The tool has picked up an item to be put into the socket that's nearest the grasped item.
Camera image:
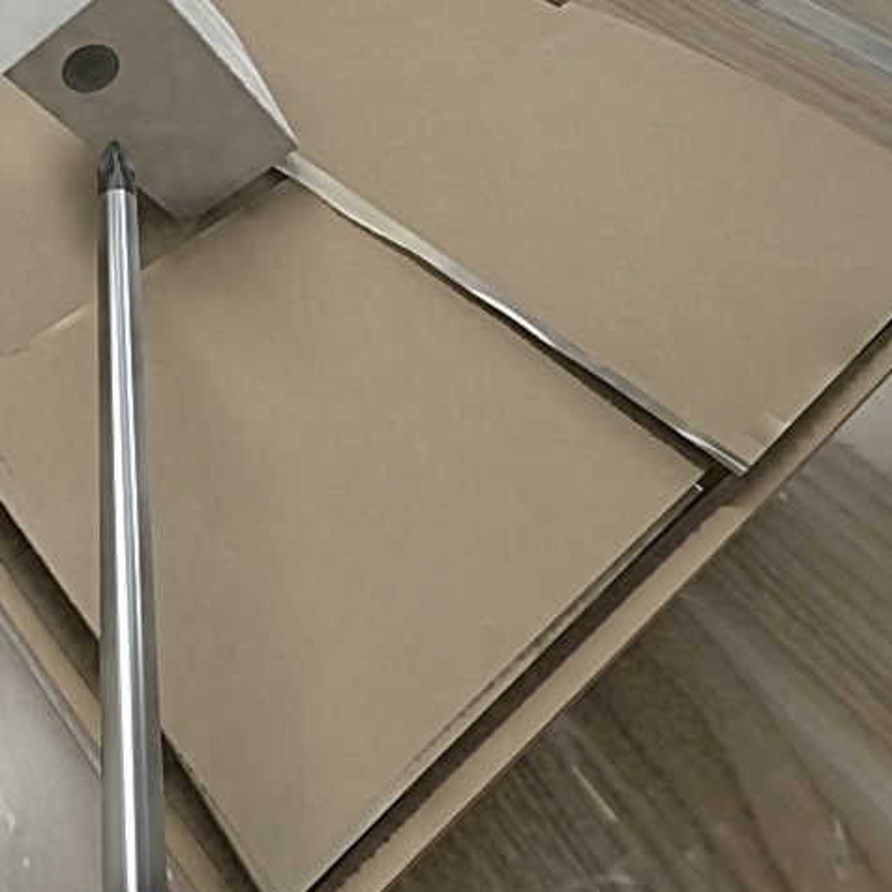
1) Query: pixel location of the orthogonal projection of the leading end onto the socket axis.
[119, 142]
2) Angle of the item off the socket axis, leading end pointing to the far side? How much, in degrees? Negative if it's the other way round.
4
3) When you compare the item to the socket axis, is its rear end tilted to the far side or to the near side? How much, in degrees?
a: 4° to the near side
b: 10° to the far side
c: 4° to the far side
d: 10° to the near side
a
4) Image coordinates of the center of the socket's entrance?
[90, 69]
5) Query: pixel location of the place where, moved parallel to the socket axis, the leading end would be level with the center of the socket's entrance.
[87, 67]
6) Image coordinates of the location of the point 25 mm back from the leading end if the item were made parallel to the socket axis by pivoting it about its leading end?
[158, 254]
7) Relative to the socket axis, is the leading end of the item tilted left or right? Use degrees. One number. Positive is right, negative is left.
13
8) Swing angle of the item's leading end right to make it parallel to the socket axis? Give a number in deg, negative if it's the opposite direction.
-13
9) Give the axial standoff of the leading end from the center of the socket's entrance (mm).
19.7
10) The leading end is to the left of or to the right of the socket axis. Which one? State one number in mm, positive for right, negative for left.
-0.5
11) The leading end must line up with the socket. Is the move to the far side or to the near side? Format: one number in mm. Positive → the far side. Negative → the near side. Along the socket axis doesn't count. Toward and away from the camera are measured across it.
0.6
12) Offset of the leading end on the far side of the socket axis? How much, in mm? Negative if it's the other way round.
-0.6
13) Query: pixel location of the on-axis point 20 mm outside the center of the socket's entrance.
[119, 143]
